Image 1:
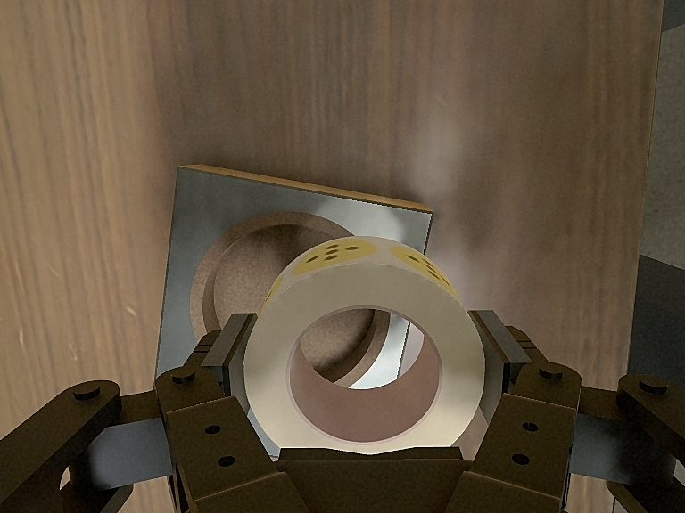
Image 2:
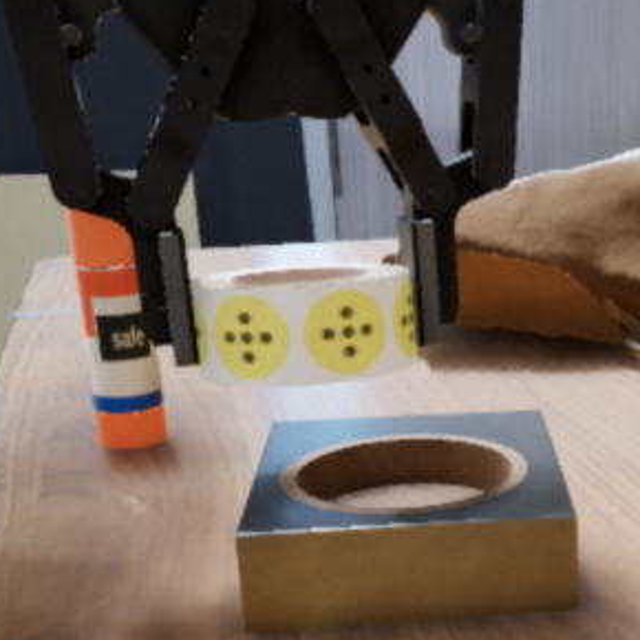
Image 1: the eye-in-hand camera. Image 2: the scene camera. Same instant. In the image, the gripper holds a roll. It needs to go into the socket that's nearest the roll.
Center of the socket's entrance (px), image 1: (289, 311)
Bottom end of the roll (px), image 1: (361, 333)
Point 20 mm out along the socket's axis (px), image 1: (282, 328)
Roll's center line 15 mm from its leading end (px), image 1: (362, 355)
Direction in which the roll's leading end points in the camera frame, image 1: [0.01, -0.28, 0.96]
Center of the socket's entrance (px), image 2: (405, 470)
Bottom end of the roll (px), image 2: (310, 367)
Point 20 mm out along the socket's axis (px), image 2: (401, 410)
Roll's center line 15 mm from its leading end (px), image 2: (305, 317)
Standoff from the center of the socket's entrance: 37.4 mm
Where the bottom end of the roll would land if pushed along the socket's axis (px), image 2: (320, 484)
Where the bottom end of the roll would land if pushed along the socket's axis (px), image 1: (359, 299)
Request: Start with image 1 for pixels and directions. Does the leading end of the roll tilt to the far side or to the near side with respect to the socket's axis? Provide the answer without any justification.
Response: Near side
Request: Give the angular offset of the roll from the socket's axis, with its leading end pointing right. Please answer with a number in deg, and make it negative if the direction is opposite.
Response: -1
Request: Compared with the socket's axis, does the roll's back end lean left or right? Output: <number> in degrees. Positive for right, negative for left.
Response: 1
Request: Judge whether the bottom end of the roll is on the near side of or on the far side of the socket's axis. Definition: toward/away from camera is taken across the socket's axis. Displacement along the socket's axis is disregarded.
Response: Near side
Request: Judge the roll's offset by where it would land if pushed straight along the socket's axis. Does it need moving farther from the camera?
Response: Yes.
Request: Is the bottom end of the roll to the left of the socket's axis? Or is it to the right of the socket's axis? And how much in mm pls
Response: 25.7 mm right
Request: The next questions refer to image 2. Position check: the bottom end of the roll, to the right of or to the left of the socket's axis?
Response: Left
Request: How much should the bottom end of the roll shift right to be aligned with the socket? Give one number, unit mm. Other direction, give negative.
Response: 26.3
